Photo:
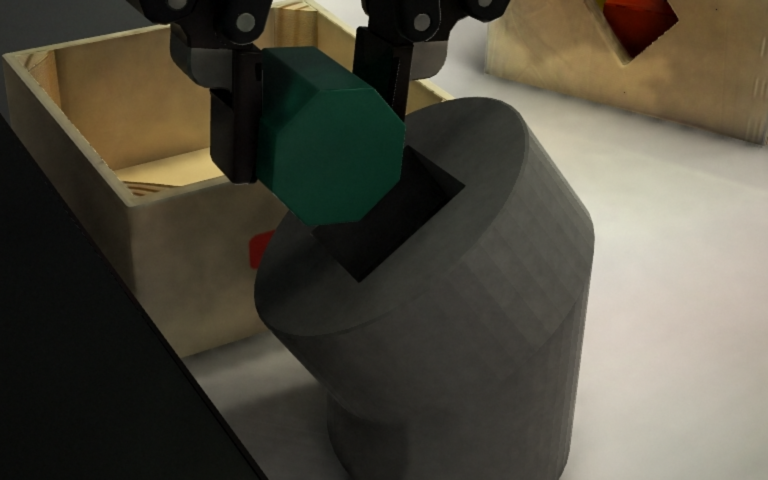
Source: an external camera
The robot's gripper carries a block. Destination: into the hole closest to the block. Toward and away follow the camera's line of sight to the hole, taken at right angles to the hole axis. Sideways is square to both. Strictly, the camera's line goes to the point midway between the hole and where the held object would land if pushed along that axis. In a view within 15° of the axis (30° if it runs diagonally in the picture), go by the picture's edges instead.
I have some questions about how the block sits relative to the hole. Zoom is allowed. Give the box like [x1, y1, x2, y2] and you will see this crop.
[240, 0, 550, 310]
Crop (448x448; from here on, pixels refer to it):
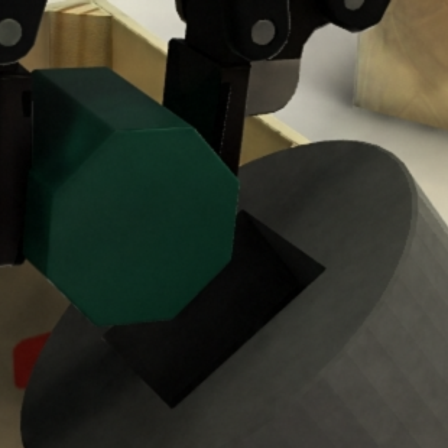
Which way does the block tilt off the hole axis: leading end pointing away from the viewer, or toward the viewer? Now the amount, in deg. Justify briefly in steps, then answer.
If it were straight, the block would be seen about 64° from end-on
It's seen about 57° from end-on
Its back end leans 64 - 57 = 7° toward the viewer, so its leading end points away from the viewer
=> Away, 7°
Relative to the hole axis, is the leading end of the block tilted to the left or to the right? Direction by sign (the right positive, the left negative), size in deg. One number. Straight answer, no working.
3
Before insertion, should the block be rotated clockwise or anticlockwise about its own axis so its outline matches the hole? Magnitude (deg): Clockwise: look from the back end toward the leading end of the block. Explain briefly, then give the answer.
Across its leading end, its midline runs from [125, 286] to [192, 219]
Matched to the hole, that would run from [125, 286] to [193, 219]
So it's rolled about 1° anticlockwise
=> Clockwise, 1°
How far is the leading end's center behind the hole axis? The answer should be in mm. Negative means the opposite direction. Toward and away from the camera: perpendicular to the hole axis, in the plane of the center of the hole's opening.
4.4
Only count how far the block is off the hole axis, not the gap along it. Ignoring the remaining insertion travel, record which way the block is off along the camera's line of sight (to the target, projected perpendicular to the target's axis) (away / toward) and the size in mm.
Away, 4.4 mm
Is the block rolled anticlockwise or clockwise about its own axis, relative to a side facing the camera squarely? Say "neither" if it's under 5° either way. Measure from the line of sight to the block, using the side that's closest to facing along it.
neither
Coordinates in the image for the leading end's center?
[159, 252]
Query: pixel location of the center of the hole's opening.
[209, 303]
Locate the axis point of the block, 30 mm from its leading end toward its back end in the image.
[65, 152]
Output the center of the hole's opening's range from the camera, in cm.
36.9 cm
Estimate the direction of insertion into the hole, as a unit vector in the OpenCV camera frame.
[0.56, 0.67, 0.49]
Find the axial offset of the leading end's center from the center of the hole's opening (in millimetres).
13.3 mm
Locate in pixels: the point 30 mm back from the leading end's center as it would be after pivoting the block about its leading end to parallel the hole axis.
[66, 140]
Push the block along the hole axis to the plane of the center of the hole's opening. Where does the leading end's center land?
[197, 299]
